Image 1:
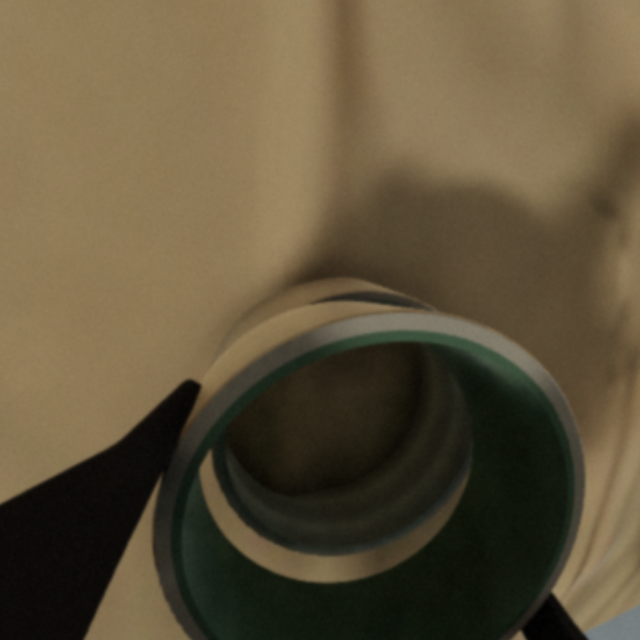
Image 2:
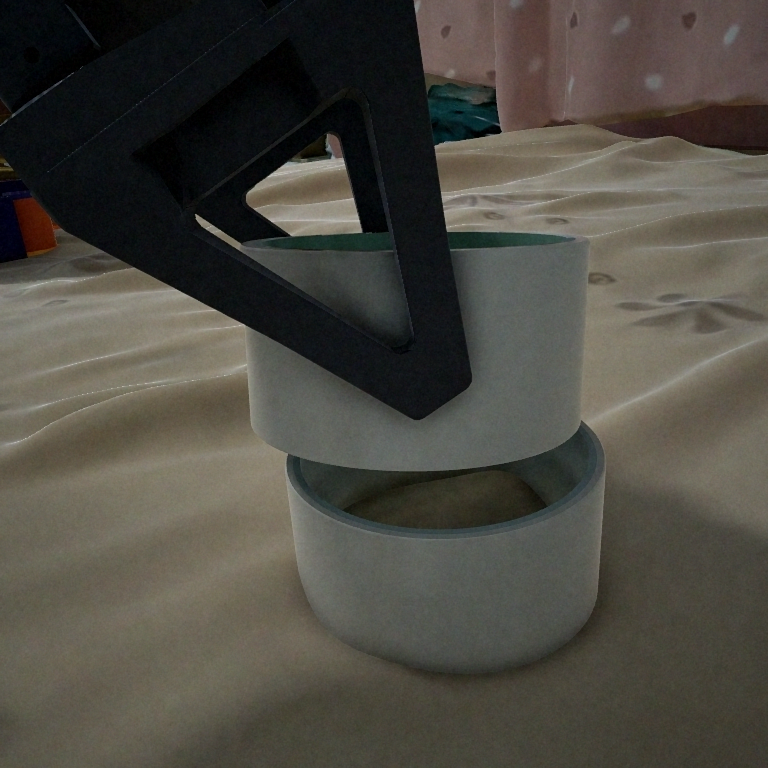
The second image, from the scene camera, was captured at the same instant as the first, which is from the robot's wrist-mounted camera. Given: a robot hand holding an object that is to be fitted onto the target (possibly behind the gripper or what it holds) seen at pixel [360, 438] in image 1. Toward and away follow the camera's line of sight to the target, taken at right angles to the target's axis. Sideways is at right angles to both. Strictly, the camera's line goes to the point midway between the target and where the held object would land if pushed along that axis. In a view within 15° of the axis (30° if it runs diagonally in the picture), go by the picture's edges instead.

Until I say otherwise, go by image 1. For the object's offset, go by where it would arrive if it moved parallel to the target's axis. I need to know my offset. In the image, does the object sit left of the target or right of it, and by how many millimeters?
Left of it, 8 mm

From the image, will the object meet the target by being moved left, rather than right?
No

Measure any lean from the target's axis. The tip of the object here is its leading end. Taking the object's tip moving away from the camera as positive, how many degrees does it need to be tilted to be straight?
-9°

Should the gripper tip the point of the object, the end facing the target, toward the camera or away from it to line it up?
Toward the camera

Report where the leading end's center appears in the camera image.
(343, 464)

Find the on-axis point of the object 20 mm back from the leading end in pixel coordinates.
(361, 493)

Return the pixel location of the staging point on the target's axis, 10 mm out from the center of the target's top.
(372, 453)

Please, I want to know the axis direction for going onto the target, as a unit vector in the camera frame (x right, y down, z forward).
[-0.26, -0.20, 0.94]

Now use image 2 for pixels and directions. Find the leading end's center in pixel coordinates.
(414, 412)

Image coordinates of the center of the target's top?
(441, 447)

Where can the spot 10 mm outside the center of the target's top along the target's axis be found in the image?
(440, 413)

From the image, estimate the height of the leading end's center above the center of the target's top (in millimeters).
9

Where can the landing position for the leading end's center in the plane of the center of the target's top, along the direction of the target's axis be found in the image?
(415, 441)

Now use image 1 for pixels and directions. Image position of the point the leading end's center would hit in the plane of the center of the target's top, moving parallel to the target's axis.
(334, 450)
